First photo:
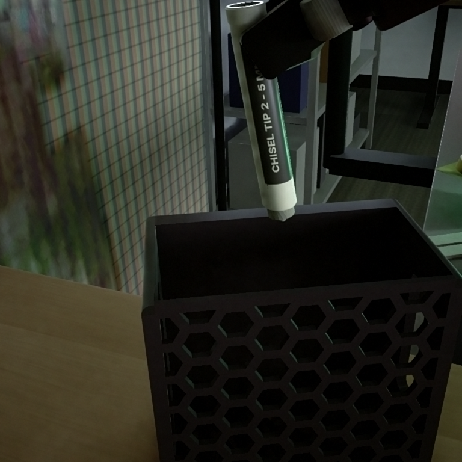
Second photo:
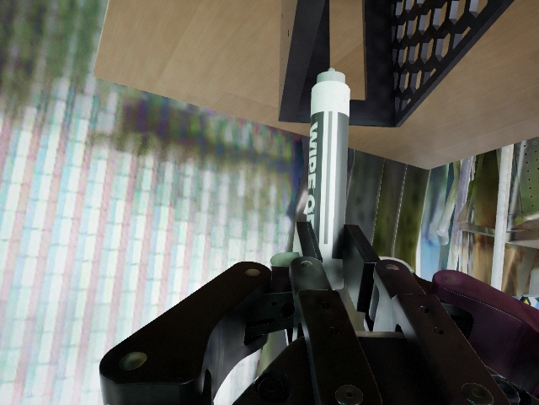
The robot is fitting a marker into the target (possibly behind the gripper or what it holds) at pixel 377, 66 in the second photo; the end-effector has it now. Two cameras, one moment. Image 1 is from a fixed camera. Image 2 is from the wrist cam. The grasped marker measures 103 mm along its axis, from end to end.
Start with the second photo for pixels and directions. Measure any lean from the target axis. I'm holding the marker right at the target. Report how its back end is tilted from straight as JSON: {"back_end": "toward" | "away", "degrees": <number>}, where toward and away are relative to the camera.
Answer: {"back_end": "away", "degrees": 9}
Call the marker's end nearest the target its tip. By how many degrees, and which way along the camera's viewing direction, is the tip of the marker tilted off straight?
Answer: 9° toward the camera
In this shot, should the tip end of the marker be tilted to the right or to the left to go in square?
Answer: It should be tilted to the left.
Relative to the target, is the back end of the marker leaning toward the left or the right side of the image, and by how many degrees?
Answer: Toward the left side, 3 degrees
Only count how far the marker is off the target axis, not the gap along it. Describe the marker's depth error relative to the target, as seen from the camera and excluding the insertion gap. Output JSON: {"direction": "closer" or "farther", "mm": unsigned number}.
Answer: {"direction": "closer", "mm": 6.4}
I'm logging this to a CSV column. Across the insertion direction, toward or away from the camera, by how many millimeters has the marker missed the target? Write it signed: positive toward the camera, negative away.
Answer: 6.4
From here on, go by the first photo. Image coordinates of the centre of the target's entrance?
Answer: (291, 247)
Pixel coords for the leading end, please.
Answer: (282, 221)
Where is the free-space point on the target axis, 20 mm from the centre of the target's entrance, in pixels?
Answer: (292, 208)
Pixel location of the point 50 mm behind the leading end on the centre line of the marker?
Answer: (267, 125)
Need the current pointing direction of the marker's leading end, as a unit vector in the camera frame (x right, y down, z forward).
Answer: [0.19, 0.86, 0.48]
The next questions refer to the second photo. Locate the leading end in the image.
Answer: (331, 68)
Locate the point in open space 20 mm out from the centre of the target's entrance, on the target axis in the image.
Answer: (378, 105)
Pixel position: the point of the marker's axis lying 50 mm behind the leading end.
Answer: (327, 173)
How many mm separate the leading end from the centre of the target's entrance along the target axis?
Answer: 2.3 mm
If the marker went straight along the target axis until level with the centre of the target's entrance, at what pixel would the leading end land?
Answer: (331, 63)
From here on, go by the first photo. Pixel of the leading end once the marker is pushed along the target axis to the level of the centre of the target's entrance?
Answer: (282, 225)
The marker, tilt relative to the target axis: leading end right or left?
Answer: right
